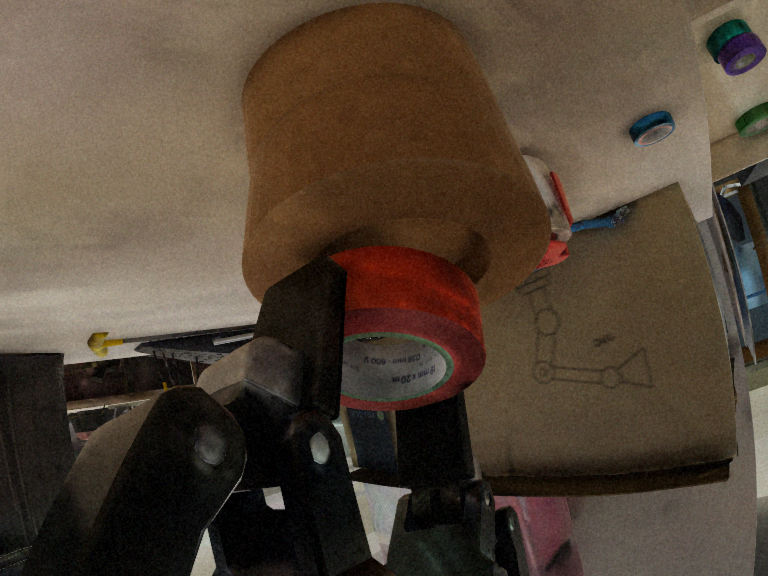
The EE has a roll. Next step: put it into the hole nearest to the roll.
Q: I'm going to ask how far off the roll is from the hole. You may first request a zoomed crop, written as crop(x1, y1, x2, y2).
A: crop(170, 50, 610, 490)
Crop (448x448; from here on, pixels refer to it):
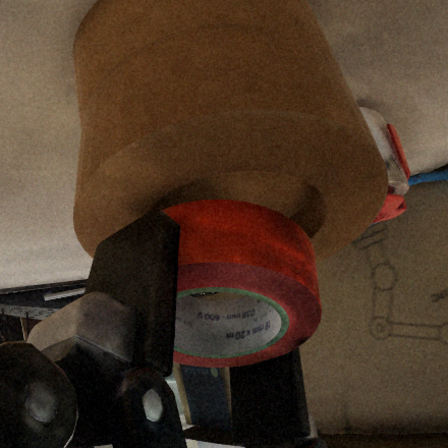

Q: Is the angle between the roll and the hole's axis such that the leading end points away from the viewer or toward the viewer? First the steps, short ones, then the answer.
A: If it were straight, the roll would be seen about 66° from end-on
It's seen about 52° from end-on
Its back end leans 66 - 52 = 14° toward the viewer, so its leading end points away from the viewer
Answer: Away

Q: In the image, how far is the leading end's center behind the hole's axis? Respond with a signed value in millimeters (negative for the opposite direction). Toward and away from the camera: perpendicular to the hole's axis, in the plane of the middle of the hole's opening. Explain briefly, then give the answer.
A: Leading end at (219, 267), hole at (235, 229)
Gap along the axis ≈ 10.2 mm
Pushed straight in, it lands at (214, 235)
Its miss has a component of 3.2 px away from the viewer
Scale that way ≈ 1.71 px/mm
Offset = 3.2 / 1.71 = 1.9 mm
Answer: 1.9

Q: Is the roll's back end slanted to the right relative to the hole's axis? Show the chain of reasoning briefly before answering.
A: Leading end at (219, 267)
10 mm back along its center line: (219, 297)
If it were straight, that would be at (223, 301)
The difference has a component of 3.3 px to the left
At about 3.78 px/mm, that's 3.3 / 3.78 = 0.9 mm
Its back end leans asin(0.9 / 10) = 5° that way, so its leading end points to the right
Answer: No

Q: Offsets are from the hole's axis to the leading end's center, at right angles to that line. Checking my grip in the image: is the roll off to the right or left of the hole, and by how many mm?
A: Left, 6.2 mm

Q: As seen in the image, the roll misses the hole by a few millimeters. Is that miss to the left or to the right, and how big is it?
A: To the left, 6.2 mm
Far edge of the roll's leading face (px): (226, 316)
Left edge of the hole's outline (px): (143, 243)
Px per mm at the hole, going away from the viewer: 1.7
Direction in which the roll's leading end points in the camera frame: [-0.01, -0.75, 0.66]
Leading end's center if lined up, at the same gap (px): (241, 261)
